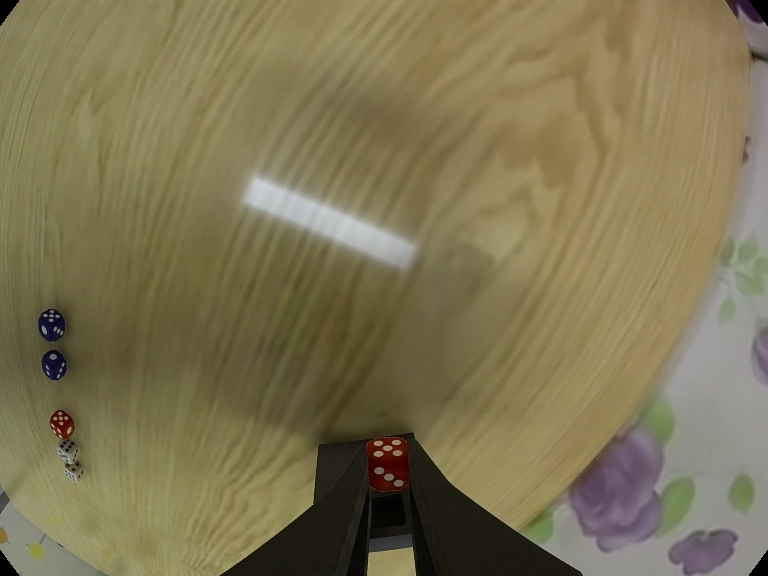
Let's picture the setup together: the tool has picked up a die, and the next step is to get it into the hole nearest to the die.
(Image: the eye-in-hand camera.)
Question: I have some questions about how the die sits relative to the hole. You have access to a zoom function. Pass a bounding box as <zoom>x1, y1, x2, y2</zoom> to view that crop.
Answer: <zoom>340, 420, 460, 540</zoom>
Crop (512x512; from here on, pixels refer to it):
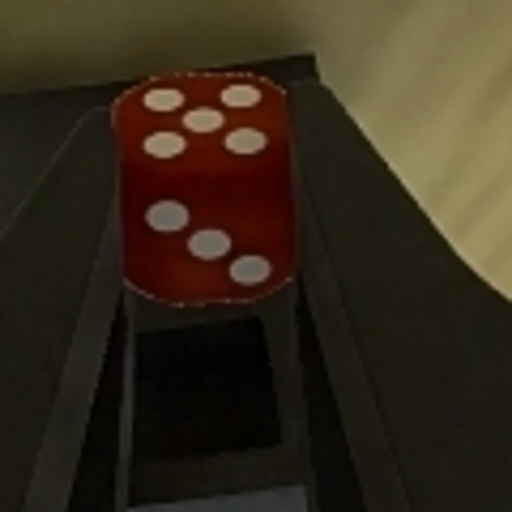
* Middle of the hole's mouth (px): [190, 389]
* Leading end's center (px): [207, 250]
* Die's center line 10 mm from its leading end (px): [204, 158]
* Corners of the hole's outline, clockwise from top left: [104, 336], [262, 315], [284, 444], [112, 466]
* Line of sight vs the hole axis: 32°
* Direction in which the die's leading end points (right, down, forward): [0.03, 0.99, 0.14]
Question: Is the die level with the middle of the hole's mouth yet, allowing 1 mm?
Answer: No
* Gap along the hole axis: 17 mm
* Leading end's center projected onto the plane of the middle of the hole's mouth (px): [229, 359]
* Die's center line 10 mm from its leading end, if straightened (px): [193, 174]
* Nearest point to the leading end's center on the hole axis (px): [164, 283]
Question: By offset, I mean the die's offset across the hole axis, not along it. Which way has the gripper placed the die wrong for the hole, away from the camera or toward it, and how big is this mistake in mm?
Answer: Away from the camera, 3 mm.
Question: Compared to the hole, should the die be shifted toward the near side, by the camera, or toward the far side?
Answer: Toward the near side, 3 mm.
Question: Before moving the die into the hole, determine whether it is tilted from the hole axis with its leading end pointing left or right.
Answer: Left
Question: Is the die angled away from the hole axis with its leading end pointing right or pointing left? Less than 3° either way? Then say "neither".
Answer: Left
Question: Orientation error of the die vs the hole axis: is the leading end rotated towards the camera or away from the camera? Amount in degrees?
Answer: Towards, 10°
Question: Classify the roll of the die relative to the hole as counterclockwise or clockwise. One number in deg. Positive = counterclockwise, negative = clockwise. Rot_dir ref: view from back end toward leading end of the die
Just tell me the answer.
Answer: -3
